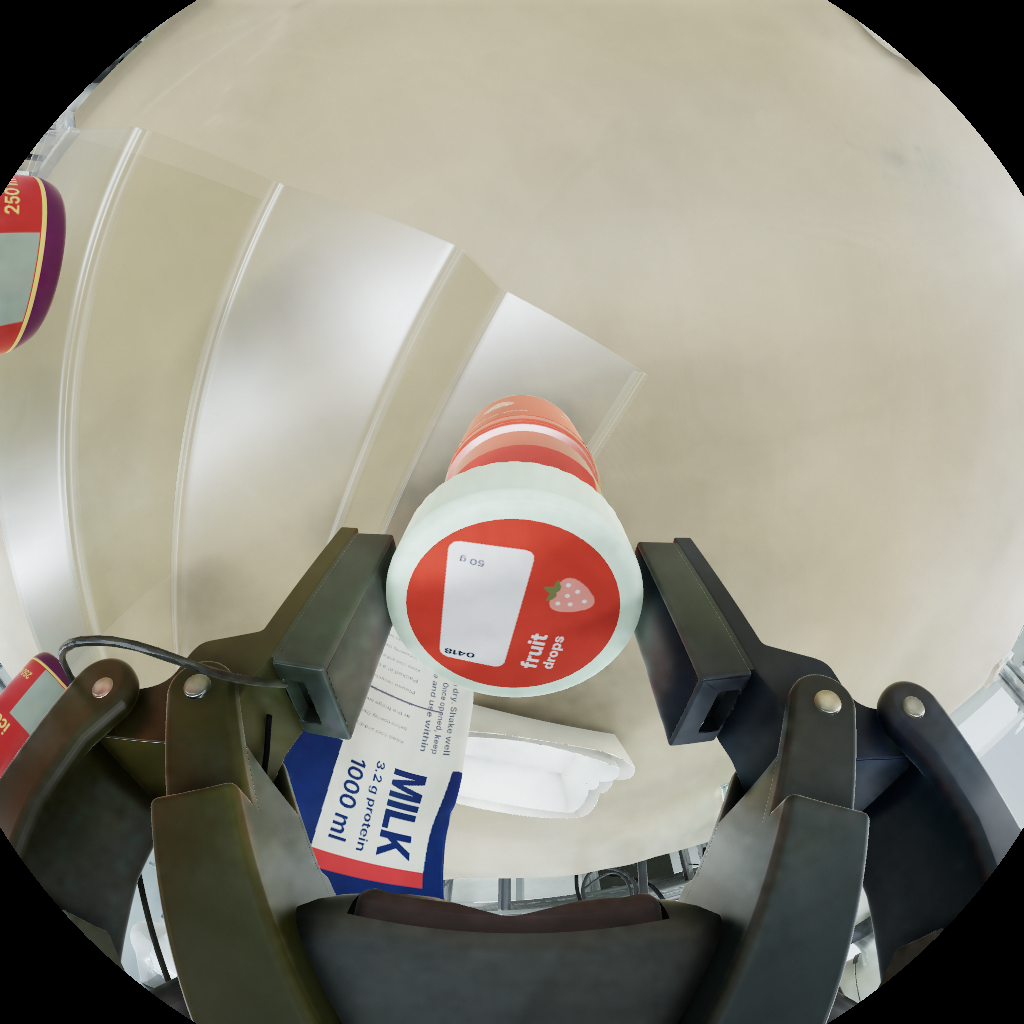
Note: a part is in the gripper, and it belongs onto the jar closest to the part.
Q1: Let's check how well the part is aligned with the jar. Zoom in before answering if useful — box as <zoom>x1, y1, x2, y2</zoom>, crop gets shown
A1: <zoom>330, 390, 660, 720</zoom>
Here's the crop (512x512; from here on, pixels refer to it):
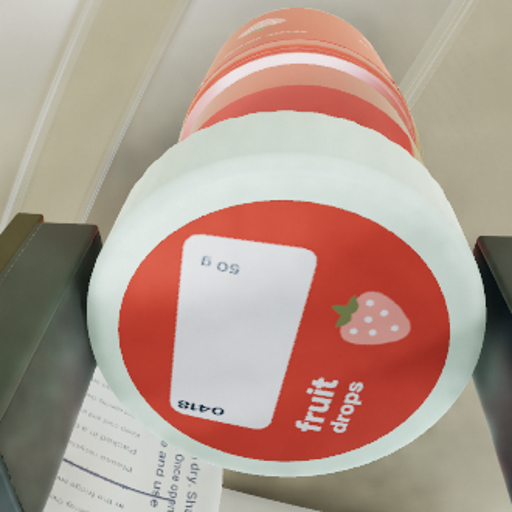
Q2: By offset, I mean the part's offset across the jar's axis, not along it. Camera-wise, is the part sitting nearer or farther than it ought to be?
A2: farther
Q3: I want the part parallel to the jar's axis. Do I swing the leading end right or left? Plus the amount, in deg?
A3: Left, 0.8 degrees
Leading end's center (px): (287, 280)
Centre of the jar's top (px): (300, 213)
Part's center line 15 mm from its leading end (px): (285, 339)
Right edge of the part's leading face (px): (461, 275)
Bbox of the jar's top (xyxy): [168, 85, 431, 322]
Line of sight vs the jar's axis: 26.4 degrees
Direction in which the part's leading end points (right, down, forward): [0.02, -0.42, 0.91]
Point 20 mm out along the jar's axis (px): (303, 272)
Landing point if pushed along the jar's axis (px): (286, 226)
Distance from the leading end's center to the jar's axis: 3.5 mm
